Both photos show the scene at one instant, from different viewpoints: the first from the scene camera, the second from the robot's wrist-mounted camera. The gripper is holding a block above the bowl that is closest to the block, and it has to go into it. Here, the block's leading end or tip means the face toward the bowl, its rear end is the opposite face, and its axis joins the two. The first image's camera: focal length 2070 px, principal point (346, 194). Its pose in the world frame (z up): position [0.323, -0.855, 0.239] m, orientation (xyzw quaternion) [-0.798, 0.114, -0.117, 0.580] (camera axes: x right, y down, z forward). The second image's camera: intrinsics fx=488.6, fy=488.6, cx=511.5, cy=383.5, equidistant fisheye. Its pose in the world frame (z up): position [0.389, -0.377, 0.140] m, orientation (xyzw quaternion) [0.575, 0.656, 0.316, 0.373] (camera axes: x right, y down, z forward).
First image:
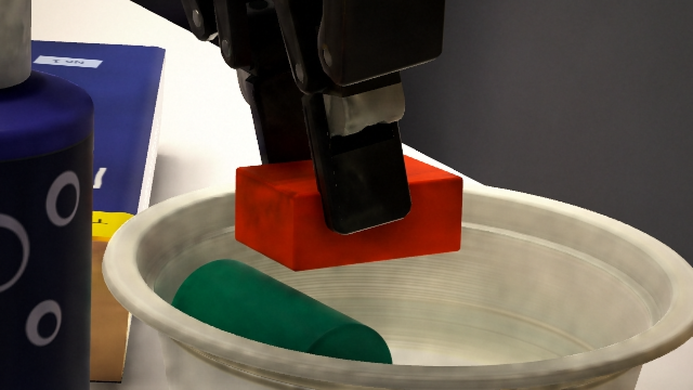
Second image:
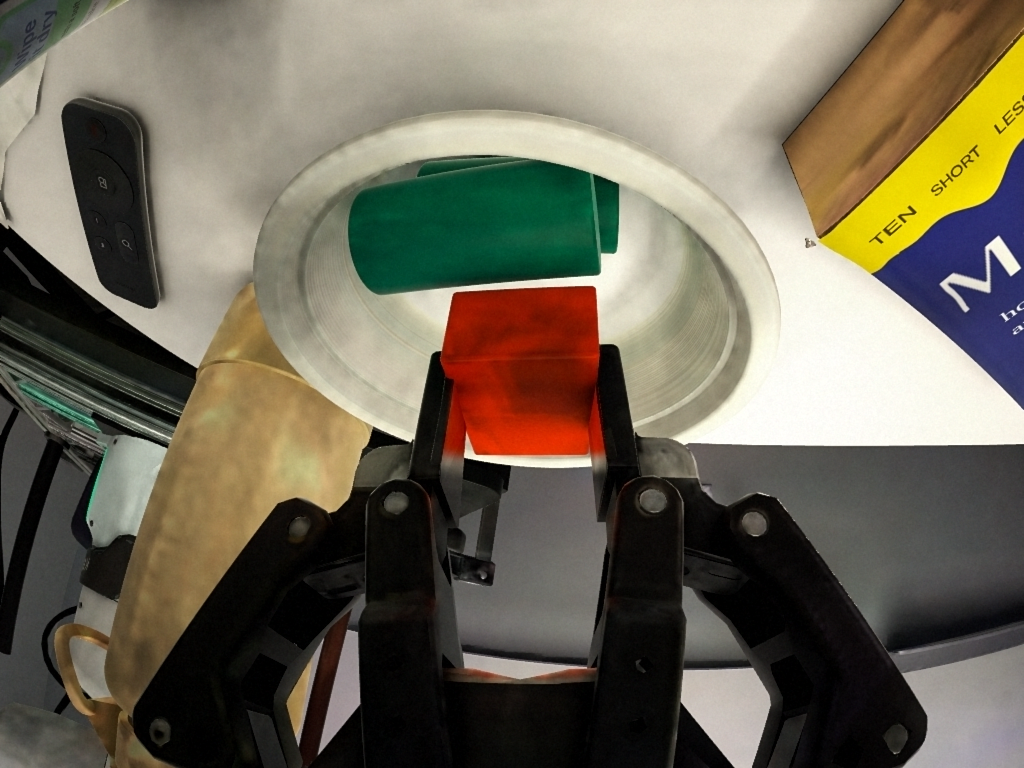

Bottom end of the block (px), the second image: (529, 349)
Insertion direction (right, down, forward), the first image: [-0.05, 0.95, 0.30]
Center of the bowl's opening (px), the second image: (505, 364)
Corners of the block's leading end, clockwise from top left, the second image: (451, 286), (596, 284), (588, 398), (481, 397)
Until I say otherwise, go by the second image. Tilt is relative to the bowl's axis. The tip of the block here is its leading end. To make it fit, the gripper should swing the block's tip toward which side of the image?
Right
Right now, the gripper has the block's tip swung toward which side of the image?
Left
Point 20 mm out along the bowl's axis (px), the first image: (409, 190)
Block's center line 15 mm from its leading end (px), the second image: (526, 398)
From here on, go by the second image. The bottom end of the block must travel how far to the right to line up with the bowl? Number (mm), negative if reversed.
-6.0
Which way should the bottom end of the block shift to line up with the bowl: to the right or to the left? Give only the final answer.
Left
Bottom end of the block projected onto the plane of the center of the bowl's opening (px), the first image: (346, 258)
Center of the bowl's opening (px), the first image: (404, 263)
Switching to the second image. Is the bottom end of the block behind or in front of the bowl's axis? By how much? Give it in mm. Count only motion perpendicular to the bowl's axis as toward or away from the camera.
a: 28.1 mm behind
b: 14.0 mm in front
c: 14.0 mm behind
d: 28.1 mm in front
b
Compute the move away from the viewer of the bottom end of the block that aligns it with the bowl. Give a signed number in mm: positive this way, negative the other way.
14.0
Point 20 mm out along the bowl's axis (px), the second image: (495, 425)
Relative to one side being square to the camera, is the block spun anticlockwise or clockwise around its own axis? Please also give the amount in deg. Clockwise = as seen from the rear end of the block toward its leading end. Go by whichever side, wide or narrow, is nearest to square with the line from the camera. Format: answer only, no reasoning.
5° anticlockwise
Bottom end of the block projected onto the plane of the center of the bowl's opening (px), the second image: (530, 339)
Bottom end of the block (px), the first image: (347, 246)
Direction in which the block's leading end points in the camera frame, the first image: [-0.02, 0.97, 0.25]
